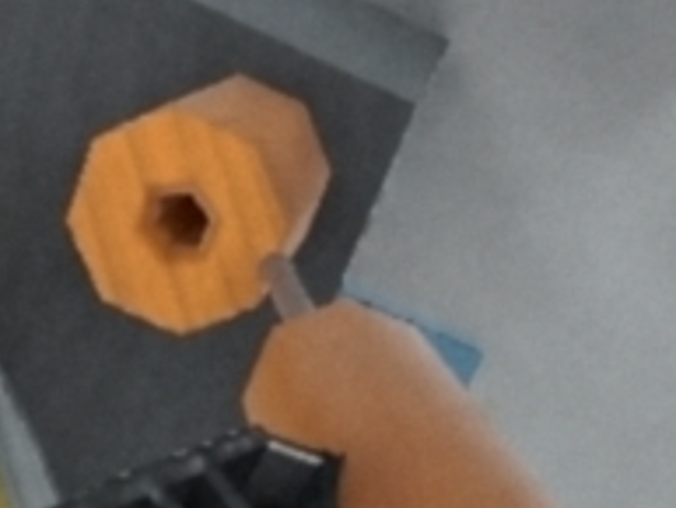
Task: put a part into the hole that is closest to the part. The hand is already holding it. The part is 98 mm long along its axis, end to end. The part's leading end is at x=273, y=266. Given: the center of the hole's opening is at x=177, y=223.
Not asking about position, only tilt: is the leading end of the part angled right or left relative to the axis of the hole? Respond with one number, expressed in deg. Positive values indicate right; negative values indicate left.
-14
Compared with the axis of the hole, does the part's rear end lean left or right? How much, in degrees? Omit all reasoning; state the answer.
right, 14°
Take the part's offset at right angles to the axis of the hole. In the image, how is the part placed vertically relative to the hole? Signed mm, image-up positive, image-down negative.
-3.8 mm
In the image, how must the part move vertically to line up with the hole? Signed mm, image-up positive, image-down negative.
+3.8 mm
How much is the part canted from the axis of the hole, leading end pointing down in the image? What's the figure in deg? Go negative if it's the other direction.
-1
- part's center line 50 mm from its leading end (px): x=344, y=401
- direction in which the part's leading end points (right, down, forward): [-0.18, -0.40, 0.90]
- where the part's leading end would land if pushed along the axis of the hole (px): x=277, y=261
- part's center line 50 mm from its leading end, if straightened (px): x=183, y=394
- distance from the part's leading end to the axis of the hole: 11.2 mm
